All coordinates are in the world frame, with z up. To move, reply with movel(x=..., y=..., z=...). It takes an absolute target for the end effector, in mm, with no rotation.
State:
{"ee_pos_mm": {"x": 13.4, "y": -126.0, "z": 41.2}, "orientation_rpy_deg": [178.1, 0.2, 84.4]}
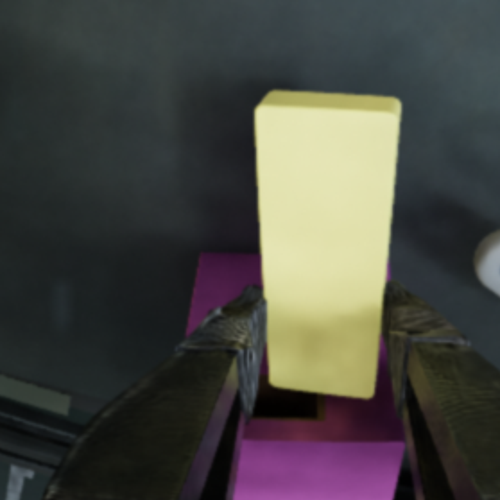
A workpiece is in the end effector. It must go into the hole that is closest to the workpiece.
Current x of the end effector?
13.4 mm
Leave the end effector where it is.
movel(x=13.4, y=-126.0, z=41.2)
